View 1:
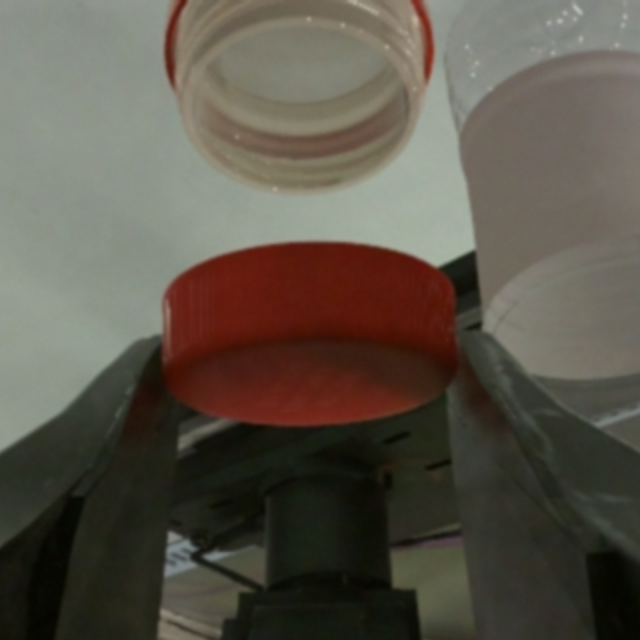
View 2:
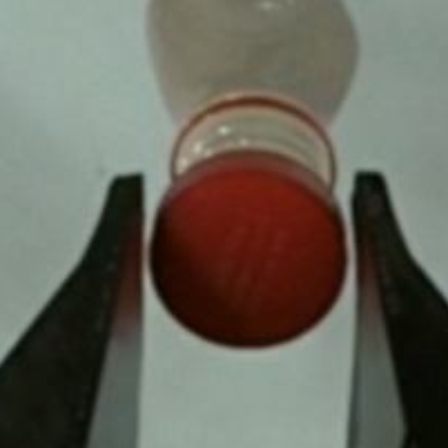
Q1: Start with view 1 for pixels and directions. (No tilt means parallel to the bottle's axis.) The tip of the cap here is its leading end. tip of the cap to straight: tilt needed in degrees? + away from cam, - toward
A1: +13°

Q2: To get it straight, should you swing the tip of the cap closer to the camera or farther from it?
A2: farther

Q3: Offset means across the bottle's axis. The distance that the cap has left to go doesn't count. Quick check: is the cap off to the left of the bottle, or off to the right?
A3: It's off to the right.

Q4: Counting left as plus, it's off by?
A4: -0.7 mm

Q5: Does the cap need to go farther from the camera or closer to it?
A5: Closer to the camera, by 10.1 mm.

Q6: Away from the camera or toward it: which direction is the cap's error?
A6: Away from the camera.

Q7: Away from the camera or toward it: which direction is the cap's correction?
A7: Toward the camera.
